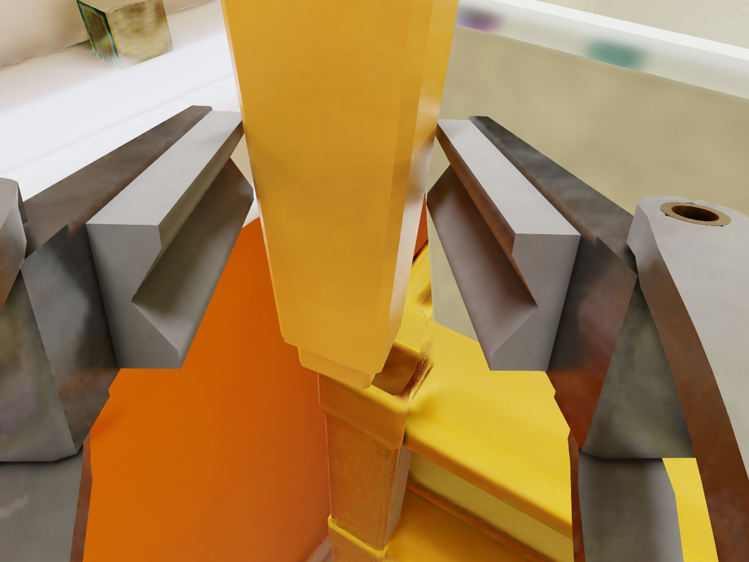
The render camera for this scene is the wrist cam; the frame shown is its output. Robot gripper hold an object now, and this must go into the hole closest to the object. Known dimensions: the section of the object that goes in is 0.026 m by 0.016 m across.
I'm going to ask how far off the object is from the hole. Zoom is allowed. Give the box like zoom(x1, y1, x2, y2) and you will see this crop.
zoom(130, 80, 470, 420)
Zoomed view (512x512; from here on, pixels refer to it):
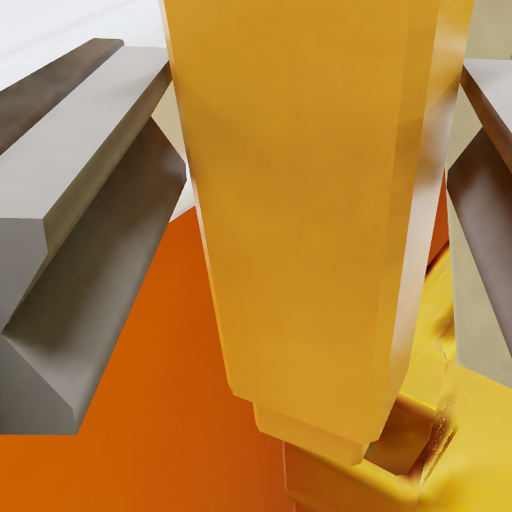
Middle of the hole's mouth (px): (370, 426)
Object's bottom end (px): (318, 419)
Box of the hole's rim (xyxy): [300, 376, 438, 480]
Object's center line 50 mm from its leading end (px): (319, 290)
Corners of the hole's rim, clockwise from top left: (340, 376), (438, 425), (403, 480), (300, 426)
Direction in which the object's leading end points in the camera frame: [-0.05, 0.58, 0.81]
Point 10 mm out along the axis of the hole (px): (372, 400)
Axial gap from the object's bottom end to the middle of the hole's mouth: 2.8 mm
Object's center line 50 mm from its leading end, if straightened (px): (318, 261)
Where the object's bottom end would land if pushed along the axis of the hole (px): (318, 426)
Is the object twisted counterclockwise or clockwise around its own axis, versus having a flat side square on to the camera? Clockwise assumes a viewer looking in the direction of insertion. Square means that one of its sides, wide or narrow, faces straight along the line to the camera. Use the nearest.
Clockwise
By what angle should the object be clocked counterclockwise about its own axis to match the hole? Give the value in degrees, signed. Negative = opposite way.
-9
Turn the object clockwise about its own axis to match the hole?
Yes
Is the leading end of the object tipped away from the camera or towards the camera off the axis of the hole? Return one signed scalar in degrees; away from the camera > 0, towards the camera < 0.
8
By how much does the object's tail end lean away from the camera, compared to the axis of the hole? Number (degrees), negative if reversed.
-8
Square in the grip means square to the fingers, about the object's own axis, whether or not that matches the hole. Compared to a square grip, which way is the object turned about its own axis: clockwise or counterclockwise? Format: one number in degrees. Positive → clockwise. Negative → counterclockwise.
23
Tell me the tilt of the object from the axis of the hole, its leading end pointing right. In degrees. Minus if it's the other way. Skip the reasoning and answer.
-1
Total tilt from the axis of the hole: 8 degrees
